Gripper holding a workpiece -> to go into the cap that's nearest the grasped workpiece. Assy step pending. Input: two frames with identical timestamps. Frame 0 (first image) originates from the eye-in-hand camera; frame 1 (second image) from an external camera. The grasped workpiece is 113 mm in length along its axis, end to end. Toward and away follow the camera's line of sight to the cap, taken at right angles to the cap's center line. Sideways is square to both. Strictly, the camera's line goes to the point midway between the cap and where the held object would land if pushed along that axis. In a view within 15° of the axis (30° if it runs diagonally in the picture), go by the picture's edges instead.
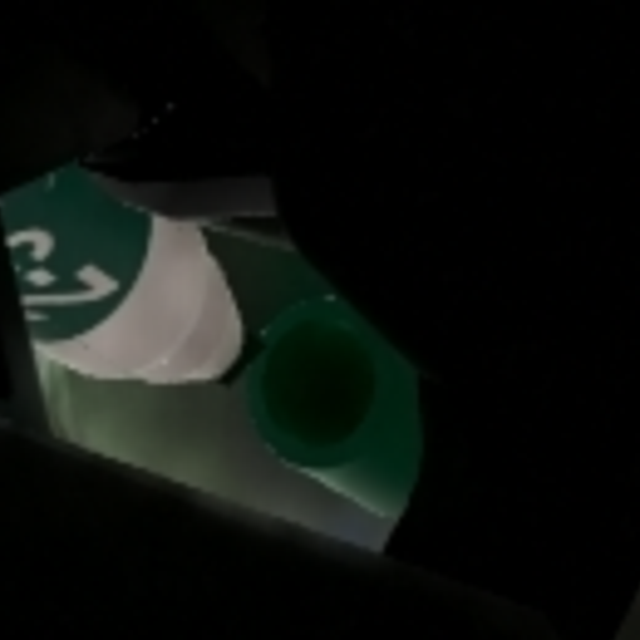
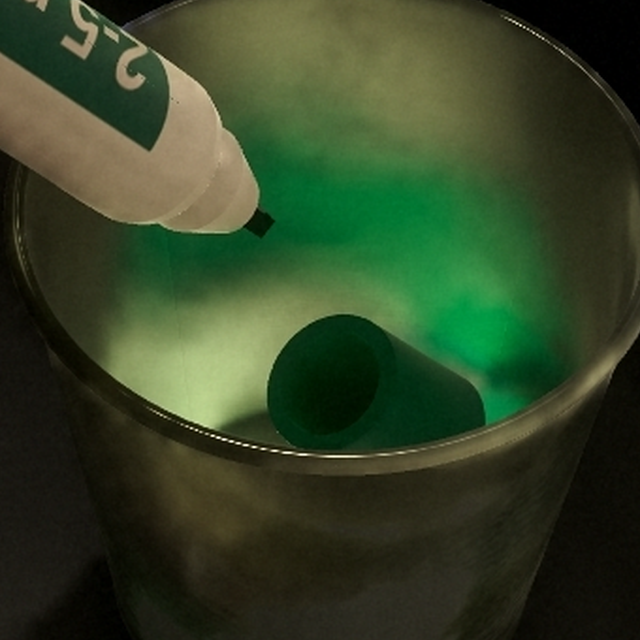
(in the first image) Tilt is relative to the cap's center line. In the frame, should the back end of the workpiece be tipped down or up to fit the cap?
down

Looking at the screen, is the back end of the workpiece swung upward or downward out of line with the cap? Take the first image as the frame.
upward
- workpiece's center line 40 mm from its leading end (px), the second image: [44, 76]
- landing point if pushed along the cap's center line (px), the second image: [387, 315]
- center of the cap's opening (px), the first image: [318, 381]

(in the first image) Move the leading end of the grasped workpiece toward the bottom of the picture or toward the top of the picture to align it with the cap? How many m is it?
up, 0.001 m

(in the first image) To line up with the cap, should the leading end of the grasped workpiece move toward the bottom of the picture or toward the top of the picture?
up
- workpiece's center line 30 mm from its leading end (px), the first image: [71, 235]
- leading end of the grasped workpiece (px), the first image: [247, 357]
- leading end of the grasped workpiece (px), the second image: [261, 221]
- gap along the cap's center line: 0.029 m
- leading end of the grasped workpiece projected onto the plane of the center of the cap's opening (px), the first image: [394, 435]

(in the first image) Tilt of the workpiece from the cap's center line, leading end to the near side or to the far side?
near side

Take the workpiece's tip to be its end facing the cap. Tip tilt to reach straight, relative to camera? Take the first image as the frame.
2° away from the camera.
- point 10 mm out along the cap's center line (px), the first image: [269, 355]
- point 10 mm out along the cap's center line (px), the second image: [287, 352]

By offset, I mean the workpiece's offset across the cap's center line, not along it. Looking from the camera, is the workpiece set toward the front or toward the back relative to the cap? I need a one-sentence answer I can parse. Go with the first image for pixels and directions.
It is set toward the front.

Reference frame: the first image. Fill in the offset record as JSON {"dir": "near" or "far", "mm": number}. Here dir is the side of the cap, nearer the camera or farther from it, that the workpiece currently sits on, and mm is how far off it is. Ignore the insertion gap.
{"dir": "near", "mm": 10}
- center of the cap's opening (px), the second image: [330, 382]
